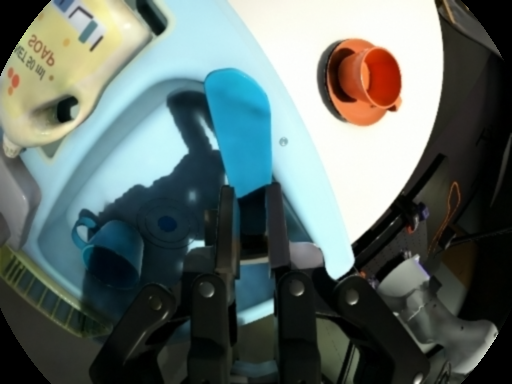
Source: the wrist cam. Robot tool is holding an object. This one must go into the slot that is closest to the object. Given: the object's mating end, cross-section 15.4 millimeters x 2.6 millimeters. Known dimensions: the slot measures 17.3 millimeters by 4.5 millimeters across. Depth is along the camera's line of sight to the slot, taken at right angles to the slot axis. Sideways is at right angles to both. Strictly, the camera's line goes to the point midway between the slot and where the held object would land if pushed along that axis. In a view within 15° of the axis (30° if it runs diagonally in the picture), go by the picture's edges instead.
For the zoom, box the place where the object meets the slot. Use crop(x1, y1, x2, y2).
crop(210, 170, 310, 270)
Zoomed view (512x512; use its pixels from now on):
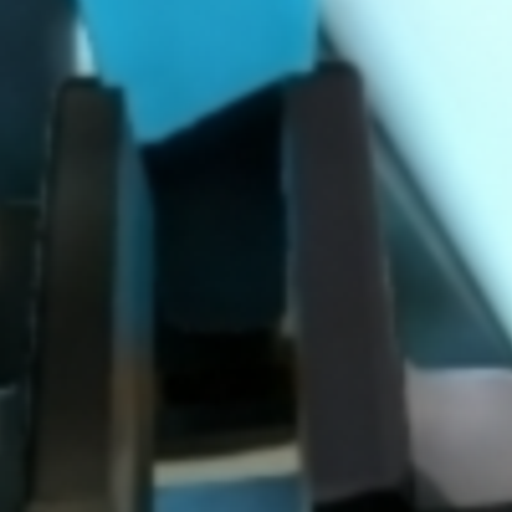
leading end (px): (228, 323)
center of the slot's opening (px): (227, 385)
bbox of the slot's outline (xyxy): [159, 363, 294, 407]
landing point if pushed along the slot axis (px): (225, 329)
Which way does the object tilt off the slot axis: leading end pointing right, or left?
right
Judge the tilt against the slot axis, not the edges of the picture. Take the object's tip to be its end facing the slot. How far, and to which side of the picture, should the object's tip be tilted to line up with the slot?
12° to the left
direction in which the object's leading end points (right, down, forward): [0.05, 0.56, 0.83]
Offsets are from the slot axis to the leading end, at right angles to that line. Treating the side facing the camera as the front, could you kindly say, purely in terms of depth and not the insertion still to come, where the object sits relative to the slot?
Behind it
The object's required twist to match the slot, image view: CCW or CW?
CCW
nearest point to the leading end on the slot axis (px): (230, 380)
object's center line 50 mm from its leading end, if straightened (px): (320, 122)
